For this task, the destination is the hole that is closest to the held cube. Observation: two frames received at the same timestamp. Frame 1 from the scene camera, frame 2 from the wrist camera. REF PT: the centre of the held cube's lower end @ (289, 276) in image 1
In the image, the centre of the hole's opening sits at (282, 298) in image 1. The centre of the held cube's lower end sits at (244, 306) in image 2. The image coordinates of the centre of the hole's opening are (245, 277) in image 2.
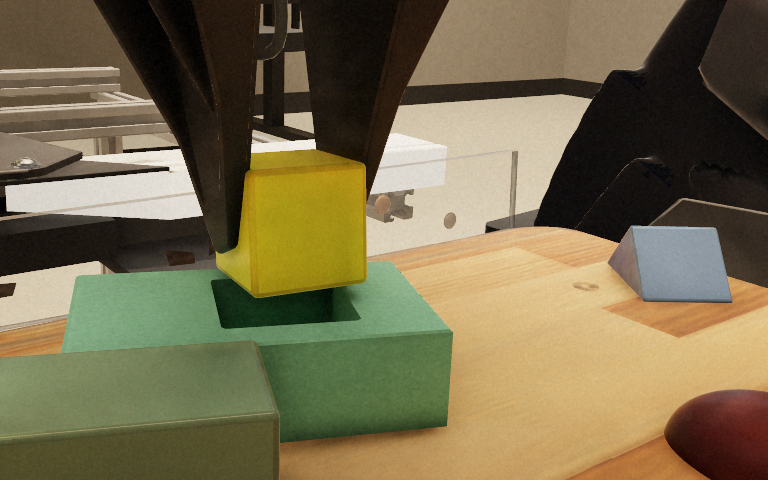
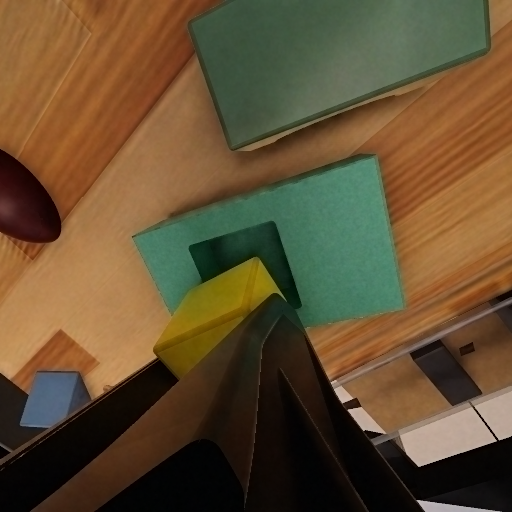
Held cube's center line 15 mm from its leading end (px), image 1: (287, 216)
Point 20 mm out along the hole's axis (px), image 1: (282, 216)
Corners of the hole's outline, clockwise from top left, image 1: (210, 279), (332, 273), (362, 320), (221, 329)
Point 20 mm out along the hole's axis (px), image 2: (231, 308)
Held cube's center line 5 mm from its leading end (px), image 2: (242, 315)
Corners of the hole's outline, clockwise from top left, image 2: (187, 246), (274, 219), (303, 307), (221, 324)
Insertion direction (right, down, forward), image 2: [0.15, -0.36, 0.92]
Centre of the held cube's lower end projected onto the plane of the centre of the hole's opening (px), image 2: (246, 303)
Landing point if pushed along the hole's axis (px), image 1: (289, 284)

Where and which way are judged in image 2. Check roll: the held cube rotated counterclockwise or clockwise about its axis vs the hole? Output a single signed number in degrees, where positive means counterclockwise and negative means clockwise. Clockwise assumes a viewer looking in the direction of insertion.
12

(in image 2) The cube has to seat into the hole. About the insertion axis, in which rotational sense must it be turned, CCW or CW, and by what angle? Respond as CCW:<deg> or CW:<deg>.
CW:12

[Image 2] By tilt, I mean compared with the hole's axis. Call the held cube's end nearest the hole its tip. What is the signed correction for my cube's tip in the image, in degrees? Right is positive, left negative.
4°

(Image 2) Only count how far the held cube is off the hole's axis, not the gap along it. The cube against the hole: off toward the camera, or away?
away

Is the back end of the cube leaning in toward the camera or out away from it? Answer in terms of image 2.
away

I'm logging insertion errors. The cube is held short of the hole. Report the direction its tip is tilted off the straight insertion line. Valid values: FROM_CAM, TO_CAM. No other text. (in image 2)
TO_CAM

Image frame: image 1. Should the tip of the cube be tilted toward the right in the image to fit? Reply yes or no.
no

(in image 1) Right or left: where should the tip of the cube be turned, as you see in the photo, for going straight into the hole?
left
